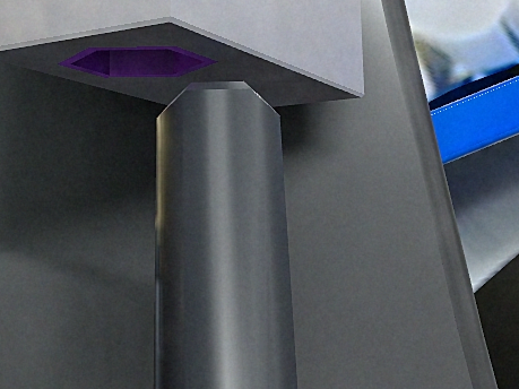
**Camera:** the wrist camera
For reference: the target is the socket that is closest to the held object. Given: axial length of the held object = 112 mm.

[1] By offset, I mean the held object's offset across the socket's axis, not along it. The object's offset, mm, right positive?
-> 11.6 mm
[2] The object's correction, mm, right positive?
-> -11.6 mm
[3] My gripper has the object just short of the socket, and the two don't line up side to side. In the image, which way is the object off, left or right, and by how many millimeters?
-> Right, 11.6 mm
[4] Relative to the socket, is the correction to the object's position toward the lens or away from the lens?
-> Away from the lens
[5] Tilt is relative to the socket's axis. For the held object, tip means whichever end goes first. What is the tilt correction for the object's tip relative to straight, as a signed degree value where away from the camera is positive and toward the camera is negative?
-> -21°
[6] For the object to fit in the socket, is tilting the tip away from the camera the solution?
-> No
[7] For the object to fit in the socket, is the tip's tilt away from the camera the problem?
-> Yes
